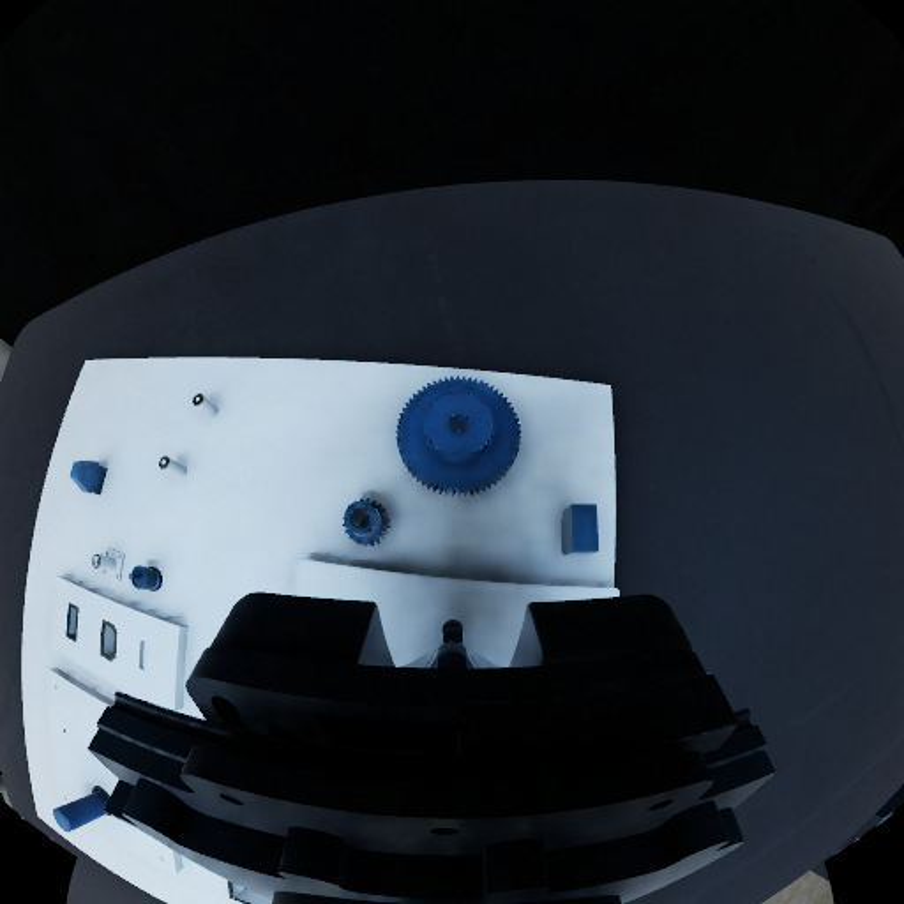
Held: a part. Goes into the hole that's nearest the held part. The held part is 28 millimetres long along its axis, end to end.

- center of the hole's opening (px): [452, 629]
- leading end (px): [453, 630]
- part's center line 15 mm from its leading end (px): [452, 648]
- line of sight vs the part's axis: 29°
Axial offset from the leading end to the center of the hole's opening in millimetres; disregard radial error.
Hard to tell when looking along the axis: about 0 to 16 mm. A side view would help.
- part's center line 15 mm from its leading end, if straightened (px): [453, 634]
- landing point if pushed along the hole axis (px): [453, 630]
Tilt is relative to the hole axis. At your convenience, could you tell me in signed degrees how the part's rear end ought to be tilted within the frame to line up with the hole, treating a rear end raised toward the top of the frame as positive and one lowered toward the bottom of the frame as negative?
+23°
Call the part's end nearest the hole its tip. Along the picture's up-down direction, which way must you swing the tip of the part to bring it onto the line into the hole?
Downward
